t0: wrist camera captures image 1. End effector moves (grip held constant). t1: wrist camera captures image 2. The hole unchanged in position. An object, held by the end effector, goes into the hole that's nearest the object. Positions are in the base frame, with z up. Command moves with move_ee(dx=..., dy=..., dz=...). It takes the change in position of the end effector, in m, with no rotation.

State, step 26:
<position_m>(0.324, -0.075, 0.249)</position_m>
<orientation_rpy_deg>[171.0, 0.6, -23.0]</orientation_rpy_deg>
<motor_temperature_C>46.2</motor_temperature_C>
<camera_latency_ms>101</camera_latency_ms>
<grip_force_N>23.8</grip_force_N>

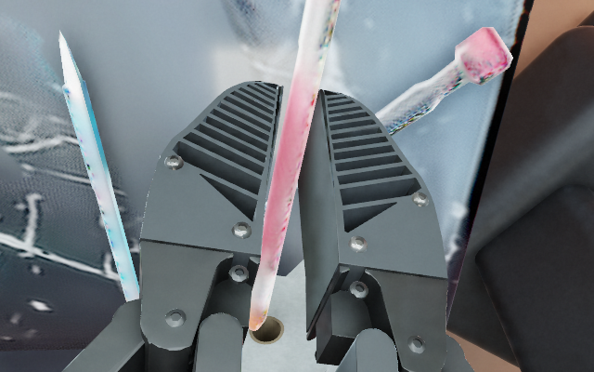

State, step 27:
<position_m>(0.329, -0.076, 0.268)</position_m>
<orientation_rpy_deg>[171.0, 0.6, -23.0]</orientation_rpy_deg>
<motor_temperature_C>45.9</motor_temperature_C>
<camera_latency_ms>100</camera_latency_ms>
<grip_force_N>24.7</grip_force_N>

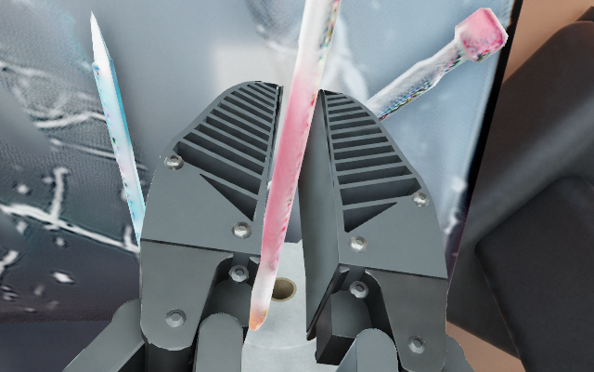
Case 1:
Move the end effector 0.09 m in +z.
move_ee(dx=0.000, dy=0.000, dz=0.090)
